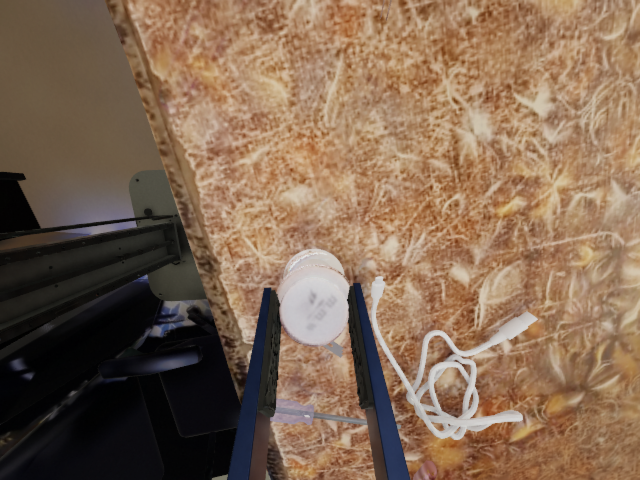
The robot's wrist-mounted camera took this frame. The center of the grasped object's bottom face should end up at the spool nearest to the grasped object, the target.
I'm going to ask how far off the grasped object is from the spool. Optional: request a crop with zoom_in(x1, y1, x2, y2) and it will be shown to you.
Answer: zoom_in(230, 230, 370, 370)
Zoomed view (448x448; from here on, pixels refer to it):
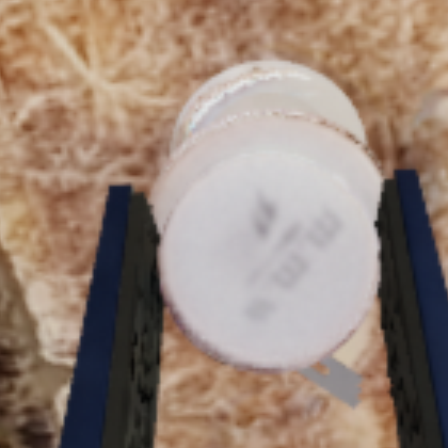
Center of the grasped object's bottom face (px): [270, 246]
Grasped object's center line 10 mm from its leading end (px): [269, 265]
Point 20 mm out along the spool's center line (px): [275, 286]
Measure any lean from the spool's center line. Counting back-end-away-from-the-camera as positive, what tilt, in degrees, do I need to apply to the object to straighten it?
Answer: 10.3 degrees
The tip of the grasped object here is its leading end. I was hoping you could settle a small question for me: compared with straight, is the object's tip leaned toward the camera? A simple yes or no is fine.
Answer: No
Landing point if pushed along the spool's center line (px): [269, 221]
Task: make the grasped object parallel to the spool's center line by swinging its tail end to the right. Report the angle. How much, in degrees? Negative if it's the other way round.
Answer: 1.4
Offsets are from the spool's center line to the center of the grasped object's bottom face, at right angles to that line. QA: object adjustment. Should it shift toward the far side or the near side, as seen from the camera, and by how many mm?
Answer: Far side, 3 mm
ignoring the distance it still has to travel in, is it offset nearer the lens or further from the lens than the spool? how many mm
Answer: nearer the lens, 3 mm
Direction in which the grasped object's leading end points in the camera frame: [-0.01, -0.02, 1.00]
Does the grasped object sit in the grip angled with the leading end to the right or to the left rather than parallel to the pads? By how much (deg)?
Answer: 0.2° right
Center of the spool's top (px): [272, 232]
